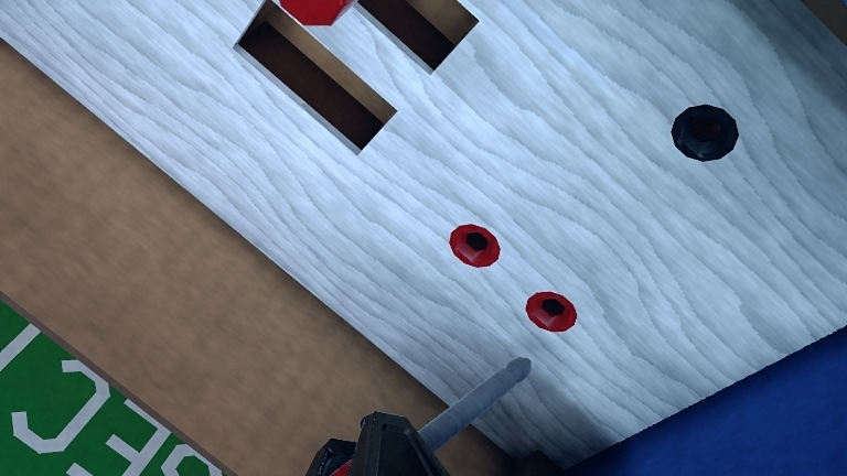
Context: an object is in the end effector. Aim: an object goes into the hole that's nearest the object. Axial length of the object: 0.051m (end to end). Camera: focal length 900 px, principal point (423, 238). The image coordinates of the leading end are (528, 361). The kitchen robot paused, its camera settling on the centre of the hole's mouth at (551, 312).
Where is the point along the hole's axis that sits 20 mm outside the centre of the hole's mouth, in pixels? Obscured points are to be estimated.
(524, 383)
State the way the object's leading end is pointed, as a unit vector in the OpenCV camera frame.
[0.57, -0.27, 0.77]
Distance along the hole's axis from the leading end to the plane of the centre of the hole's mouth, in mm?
15 mm
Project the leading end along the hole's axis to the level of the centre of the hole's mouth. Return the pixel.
(548, 308)
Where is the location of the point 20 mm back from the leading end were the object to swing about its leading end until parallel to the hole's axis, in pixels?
(497, 443)
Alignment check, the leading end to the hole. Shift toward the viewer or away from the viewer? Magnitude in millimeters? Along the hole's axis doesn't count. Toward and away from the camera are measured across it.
1 mm away
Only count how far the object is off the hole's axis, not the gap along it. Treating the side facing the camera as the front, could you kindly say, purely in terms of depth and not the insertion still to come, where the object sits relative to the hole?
In front of it
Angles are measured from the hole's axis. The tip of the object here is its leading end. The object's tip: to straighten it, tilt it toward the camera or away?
Toward, by 12°.
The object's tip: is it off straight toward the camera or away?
Away, by 12°.
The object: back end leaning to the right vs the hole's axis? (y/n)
No
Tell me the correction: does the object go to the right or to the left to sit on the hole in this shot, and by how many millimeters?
To the right, 1 millimeter
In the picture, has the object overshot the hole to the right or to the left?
It has overshot to the left.
